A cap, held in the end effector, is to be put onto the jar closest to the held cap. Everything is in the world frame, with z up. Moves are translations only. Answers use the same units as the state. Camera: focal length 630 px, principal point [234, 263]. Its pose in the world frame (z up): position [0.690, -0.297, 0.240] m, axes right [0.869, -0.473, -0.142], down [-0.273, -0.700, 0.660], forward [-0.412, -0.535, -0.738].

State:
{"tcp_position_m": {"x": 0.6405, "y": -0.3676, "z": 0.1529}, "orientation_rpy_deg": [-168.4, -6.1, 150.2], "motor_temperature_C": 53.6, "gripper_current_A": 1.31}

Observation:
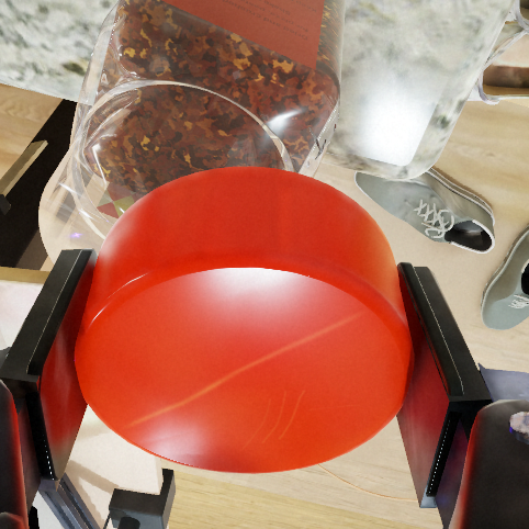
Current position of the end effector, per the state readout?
{"x": 0.6405, "y": -0.3676, "z": 0.1529}
